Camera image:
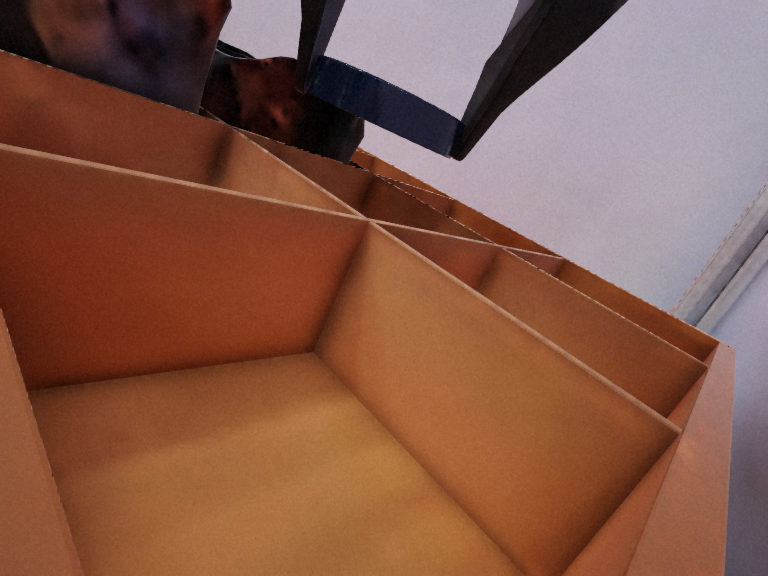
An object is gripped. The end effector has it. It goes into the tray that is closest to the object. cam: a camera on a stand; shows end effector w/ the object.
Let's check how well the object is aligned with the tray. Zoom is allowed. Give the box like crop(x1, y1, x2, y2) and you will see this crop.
crop(200, 0, 620, 420)
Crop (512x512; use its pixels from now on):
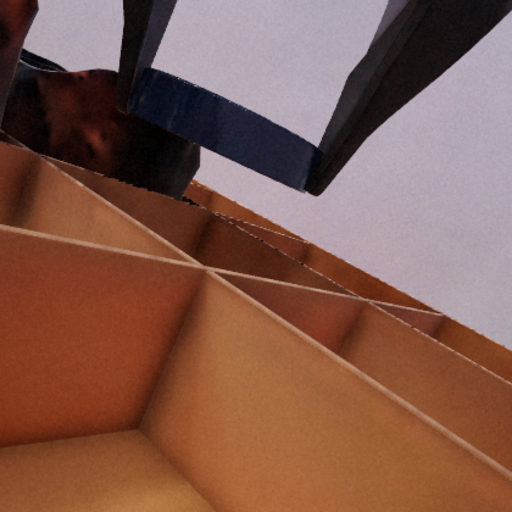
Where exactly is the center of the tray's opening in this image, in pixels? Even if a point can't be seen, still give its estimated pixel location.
(210, 230)
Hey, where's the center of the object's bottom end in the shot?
(219, 153)
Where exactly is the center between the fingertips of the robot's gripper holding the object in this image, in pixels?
(223, 143)
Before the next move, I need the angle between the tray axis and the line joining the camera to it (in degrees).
82
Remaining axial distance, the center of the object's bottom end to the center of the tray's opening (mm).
22.7 mm
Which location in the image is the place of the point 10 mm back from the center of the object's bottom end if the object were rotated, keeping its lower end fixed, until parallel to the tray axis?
(231, 124)
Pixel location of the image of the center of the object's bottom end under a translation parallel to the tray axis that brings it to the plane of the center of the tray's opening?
(193, 216)
